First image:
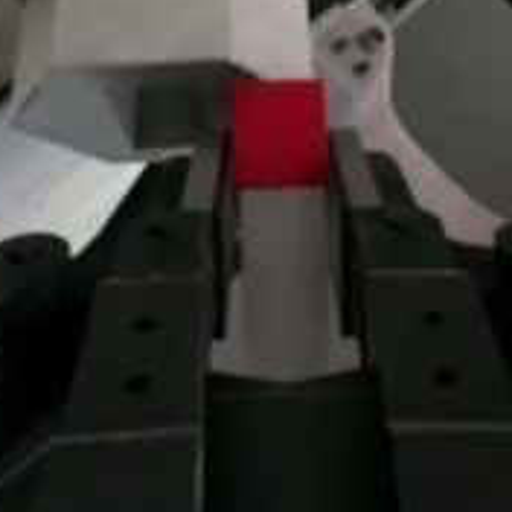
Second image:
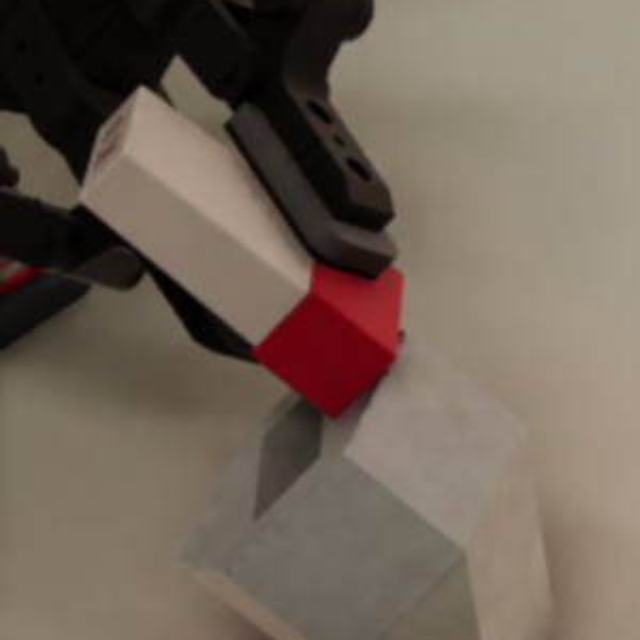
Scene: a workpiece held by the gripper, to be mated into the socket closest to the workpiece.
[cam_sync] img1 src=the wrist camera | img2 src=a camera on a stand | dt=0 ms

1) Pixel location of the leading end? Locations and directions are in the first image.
(275, 113)
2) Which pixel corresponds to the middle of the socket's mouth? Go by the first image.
(162, 119)
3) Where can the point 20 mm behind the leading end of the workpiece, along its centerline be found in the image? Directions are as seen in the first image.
(278, 209)
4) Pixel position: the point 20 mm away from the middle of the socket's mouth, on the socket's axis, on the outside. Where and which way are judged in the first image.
(160, 213)
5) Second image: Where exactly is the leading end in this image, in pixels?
(370, 347)
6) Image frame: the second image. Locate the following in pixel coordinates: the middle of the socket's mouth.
(290, 446)
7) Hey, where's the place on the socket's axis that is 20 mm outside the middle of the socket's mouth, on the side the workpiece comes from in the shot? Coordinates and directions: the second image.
(210, 382)
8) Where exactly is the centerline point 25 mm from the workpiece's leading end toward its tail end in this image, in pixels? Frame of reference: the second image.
(269, 267)
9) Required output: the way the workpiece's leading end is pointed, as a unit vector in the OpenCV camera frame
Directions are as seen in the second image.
[0.74, 0.61, 0.29]
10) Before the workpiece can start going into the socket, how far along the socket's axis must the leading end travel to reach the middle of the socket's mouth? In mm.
1 mm
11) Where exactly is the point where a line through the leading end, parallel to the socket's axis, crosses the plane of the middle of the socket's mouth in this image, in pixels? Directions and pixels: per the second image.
(376, 352)
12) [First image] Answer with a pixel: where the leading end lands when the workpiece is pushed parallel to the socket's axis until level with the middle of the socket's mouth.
(274, 107)
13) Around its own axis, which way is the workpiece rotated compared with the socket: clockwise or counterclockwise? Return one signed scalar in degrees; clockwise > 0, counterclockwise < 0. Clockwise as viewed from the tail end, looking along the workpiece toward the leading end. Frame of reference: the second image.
2
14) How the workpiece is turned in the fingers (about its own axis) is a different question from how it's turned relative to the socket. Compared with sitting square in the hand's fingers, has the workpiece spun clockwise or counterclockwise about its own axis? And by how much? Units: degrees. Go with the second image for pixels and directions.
1° clockwise
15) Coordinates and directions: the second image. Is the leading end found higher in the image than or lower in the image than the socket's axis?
Higher
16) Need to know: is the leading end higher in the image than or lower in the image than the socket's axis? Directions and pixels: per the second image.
Higher
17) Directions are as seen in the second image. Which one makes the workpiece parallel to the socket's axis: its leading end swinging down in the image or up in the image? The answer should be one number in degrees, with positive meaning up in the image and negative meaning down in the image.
-1
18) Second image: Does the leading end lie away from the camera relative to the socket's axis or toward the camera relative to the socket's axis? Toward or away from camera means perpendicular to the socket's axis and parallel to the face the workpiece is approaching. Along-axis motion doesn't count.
Toward
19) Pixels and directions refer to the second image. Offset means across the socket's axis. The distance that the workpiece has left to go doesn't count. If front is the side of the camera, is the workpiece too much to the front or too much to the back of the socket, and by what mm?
Too much to the front, 5 mm.
